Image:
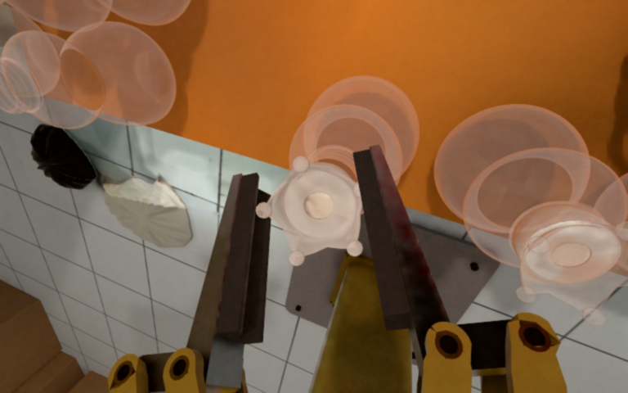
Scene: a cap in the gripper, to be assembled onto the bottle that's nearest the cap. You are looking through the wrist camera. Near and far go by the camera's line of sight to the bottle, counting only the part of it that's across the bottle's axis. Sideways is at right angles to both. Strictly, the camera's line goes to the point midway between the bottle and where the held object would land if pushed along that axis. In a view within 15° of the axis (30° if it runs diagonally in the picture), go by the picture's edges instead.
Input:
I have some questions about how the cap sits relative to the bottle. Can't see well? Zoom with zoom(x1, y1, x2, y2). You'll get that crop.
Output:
zoom(250, 100, 380, 230)
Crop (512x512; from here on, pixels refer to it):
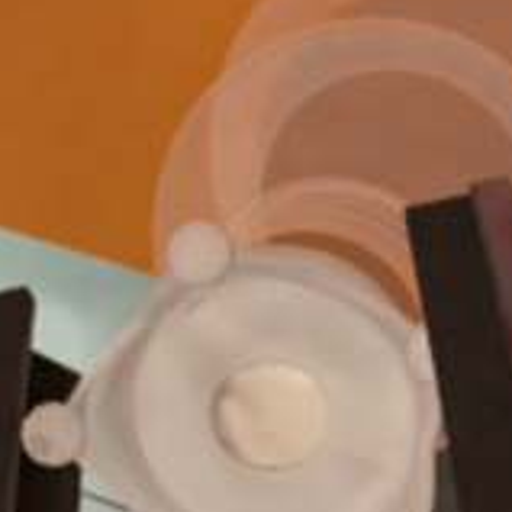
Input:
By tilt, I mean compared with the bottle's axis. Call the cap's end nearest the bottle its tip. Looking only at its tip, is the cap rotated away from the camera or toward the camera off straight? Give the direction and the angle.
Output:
Away from the camera, 14°
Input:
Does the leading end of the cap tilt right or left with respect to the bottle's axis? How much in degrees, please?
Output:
left, 4 deg
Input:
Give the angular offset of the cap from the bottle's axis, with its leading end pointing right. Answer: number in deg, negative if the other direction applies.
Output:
-4
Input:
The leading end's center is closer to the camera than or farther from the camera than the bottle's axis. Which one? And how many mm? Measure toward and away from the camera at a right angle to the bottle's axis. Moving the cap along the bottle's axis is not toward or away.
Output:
farther, 4.6 mm
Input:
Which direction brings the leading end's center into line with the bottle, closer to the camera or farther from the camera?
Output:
closer
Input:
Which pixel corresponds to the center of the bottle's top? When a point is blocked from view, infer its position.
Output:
[311, 342]
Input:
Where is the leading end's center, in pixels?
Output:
[280, 381]
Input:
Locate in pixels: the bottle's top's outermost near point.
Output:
[375, 238]
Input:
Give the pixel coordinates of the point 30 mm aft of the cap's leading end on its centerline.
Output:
[253, 459]
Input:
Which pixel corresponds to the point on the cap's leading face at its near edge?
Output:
[350, 263]
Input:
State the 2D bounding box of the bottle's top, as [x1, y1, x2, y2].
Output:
[191, 218, 439, 452]
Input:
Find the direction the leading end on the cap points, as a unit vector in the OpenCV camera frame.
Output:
[0.13, -0.29, 0.95]
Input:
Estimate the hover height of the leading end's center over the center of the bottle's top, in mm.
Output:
6.1 mm
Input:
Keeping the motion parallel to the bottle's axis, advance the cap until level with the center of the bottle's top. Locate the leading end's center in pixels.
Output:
[292, 363]
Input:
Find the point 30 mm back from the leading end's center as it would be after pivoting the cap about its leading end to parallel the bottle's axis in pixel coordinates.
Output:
[210, 496]
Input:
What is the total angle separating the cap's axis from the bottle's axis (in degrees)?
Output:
14 deg
